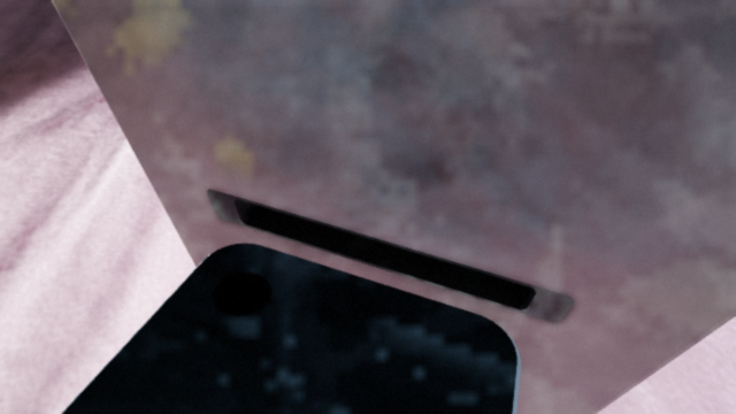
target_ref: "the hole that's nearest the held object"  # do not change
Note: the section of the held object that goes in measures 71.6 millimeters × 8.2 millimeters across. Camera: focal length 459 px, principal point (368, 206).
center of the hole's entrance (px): (374, 252)
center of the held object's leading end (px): (363, 286)
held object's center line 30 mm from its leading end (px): (308, 401)
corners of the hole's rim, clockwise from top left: (232, 197), (538, 289), (525, 311), (241, 223)
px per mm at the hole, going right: 4.2
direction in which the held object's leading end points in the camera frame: [0.32, -0.56, 0.76]
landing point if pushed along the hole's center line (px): (374, 258)

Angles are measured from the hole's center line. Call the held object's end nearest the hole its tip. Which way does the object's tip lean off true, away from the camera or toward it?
Away

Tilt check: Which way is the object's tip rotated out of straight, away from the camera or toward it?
The tip is rotated 14° away from the camera.

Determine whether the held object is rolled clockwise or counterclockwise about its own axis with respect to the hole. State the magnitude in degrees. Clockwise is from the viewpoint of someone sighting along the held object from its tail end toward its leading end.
0°

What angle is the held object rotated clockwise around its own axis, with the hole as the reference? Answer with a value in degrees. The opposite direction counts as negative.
0

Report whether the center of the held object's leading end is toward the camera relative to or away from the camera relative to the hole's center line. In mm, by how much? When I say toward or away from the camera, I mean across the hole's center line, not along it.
away, 2 mm

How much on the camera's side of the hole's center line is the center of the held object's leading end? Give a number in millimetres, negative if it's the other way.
-2
